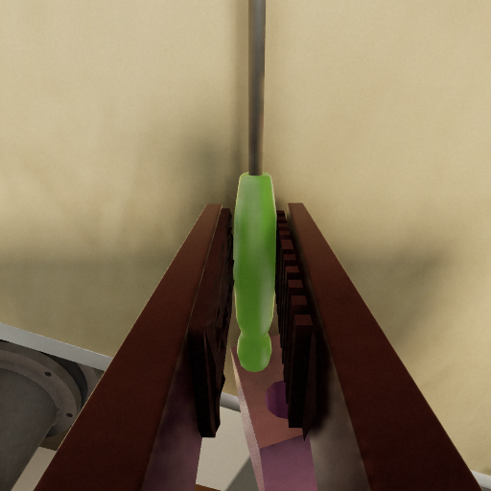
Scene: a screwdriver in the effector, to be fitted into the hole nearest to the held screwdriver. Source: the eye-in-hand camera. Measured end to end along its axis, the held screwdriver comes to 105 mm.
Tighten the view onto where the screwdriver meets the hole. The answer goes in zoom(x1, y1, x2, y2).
zoom(110, 220, 350, 460)
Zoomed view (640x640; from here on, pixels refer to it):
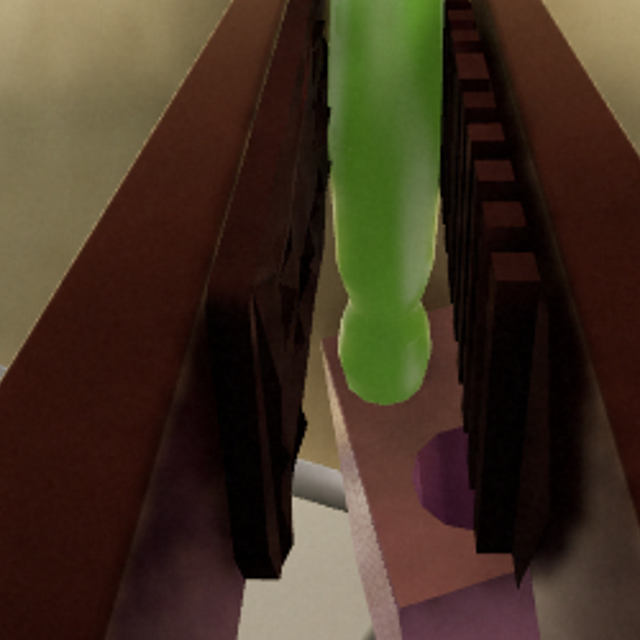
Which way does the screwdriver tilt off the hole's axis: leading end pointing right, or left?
Left
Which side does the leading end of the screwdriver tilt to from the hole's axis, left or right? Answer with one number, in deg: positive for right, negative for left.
-5.5
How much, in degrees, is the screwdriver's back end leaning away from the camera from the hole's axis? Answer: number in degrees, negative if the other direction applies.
-1.3
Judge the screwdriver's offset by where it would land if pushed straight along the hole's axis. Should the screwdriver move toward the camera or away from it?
toward
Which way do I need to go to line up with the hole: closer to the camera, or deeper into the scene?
Closer to the camera.
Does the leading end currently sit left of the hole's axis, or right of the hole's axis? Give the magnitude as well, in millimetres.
Left, 8.5 mm
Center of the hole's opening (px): (471, 474)
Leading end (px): (384, 376)
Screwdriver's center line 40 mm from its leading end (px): (387, 55)
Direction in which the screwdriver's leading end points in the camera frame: [0.01, 0.90, 0.44]
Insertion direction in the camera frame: [0.10, 0.90, 0.42]
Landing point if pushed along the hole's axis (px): (389, 422)
